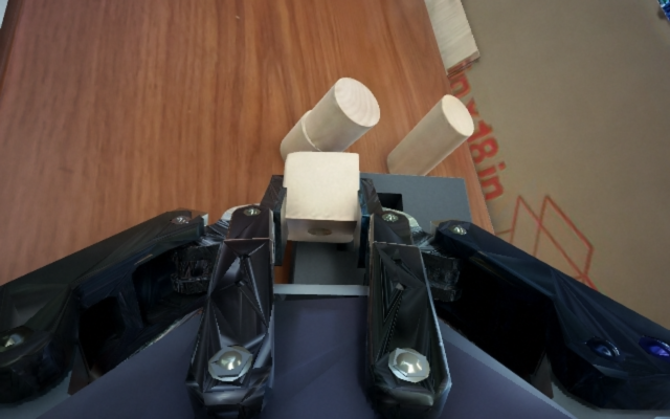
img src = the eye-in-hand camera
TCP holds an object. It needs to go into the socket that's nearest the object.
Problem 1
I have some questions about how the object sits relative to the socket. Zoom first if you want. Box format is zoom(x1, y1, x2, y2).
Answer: zoom(190, 40, 470, 320)
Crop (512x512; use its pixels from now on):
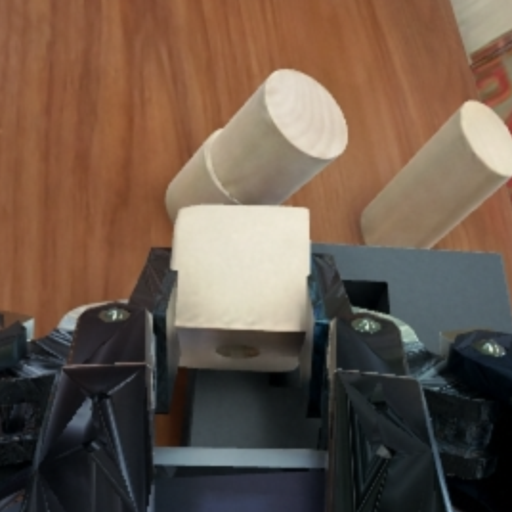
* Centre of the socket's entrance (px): (331, 331)
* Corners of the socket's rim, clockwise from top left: (271, 275), (387, 281), (396, 392), (268, 386)
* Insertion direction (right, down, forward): [-0.06, 0.47, 0.88]
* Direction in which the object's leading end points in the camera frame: [-0.06, 0.36, 0.93]
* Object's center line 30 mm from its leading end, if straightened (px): (242, 247)
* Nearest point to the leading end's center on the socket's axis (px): (332, 326)
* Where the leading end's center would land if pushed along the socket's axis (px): (238, 320)
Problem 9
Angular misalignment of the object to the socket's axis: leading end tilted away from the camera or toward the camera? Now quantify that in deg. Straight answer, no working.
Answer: Away, 7°
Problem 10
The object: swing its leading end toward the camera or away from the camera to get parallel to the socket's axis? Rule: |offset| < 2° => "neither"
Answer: Toward
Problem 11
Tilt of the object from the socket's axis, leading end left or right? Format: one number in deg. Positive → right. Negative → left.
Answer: -1
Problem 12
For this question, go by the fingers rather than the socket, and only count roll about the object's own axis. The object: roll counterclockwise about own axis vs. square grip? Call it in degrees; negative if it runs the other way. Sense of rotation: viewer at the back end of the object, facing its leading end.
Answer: -1
